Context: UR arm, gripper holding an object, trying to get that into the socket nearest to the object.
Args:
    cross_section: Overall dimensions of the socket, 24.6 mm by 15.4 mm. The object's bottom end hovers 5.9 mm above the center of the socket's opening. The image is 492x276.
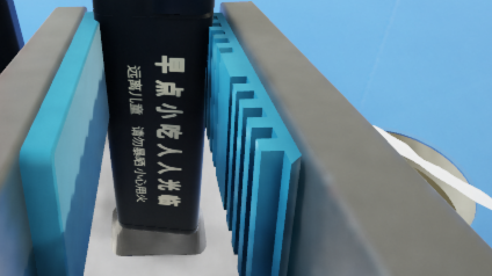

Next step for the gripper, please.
Roll the object 7.4° counterclockwise, as seen from its upper end. Then slide it straight in.
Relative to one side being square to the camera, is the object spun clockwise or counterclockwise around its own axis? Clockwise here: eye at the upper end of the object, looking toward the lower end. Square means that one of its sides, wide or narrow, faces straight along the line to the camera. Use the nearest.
clockwise
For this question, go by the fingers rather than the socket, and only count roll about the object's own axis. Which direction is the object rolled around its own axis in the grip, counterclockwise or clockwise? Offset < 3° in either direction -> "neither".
clockwise
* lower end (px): (158, 214)
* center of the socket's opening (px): (157, 228)
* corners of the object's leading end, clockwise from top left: (123, 193), (199, 200), (197, 237), (116, 229)
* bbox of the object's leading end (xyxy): [116, 193, 199, 237]
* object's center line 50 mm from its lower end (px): (155, 56)
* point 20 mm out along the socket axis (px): (155, 180)
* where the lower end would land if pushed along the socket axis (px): (159, 227)
